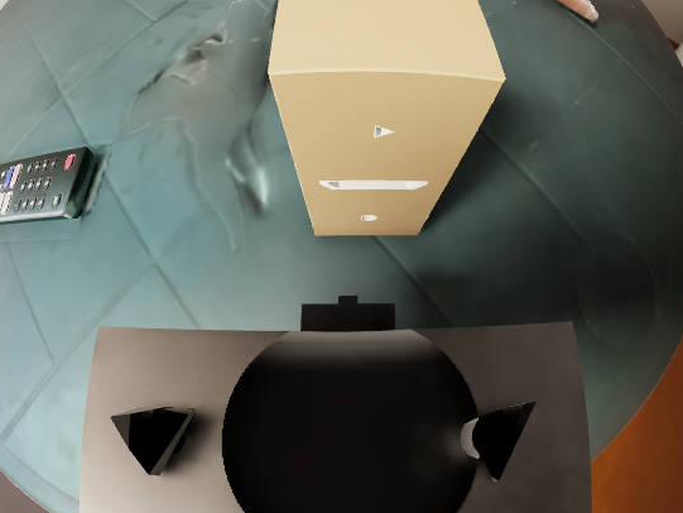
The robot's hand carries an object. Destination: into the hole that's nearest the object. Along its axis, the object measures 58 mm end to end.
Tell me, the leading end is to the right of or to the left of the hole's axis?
left
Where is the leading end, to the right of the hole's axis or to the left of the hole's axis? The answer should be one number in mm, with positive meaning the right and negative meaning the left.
-9
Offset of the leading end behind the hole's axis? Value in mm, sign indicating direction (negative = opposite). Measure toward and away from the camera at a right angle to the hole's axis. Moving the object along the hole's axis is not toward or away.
-1
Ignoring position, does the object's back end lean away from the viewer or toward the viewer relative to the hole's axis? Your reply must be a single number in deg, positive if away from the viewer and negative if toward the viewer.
-10
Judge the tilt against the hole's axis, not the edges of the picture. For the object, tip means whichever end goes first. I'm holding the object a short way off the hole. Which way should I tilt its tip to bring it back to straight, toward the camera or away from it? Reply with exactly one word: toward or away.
toward
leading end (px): [348, 296]
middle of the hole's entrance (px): [373, 184]
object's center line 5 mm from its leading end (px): [348, 311]
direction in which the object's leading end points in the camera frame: [0.01, -0.94, 0.34]
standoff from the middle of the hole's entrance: 38 mm
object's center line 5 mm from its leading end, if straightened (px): [348, 312]
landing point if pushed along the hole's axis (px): [347, 184]
